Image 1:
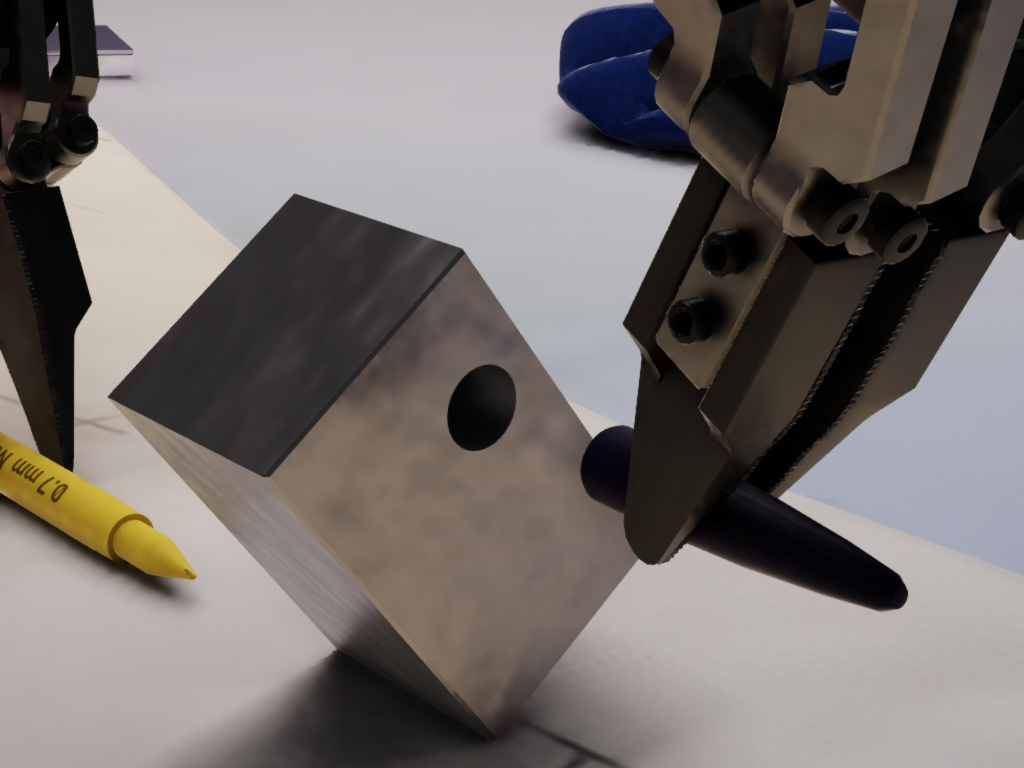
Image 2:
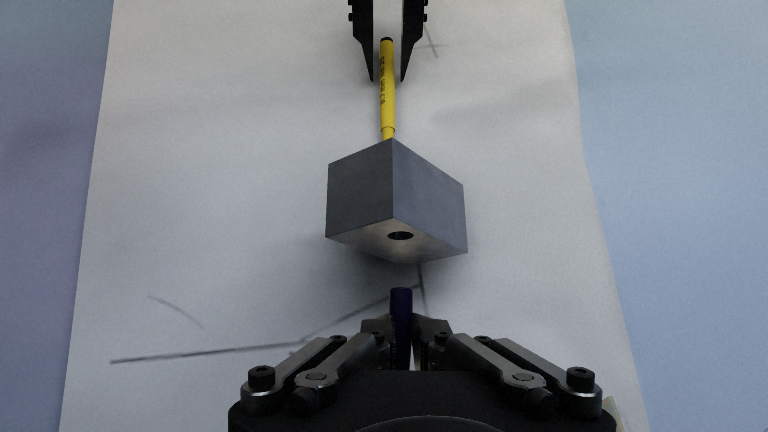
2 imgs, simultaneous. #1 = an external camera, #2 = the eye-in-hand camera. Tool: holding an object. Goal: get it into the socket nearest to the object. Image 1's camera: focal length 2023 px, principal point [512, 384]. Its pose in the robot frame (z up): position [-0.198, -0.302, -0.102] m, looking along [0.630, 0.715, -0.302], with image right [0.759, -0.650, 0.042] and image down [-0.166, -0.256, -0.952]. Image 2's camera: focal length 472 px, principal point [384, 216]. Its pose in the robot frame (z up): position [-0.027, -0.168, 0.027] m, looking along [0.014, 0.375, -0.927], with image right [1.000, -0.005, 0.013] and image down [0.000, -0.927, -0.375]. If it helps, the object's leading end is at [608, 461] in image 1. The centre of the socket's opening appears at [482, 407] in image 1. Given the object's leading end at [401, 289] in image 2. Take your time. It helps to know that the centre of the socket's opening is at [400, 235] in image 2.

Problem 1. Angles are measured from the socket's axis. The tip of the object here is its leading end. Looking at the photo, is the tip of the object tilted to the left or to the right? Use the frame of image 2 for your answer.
To the right.

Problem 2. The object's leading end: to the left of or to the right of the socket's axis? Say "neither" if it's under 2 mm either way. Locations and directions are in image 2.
neither

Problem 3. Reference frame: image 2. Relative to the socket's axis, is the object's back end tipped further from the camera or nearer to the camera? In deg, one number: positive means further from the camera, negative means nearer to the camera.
1

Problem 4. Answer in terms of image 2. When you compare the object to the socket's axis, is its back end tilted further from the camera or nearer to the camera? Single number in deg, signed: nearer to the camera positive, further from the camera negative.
-1
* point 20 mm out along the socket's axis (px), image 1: [574, 445]
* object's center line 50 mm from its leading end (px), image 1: [887, 592]
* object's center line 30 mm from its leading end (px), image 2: [400, 354]
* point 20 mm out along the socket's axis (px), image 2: [401, 274]
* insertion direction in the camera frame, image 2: [-0.01, -0.93, 0.38]
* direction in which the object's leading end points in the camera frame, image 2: [0.02, -0.93, 0.35]
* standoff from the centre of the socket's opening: 27.1 mm
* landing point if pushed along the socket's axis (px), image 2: [400, 235]
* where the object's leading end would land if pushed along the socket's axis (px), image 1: [481, 409]

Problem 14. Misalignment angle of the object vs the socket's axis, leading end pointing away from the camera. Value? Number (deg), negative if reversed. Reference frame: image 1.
1

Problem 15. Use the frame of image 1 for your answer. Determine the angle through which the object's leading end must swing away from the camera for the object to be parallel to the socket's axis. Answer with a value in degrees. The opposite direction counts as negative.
-1
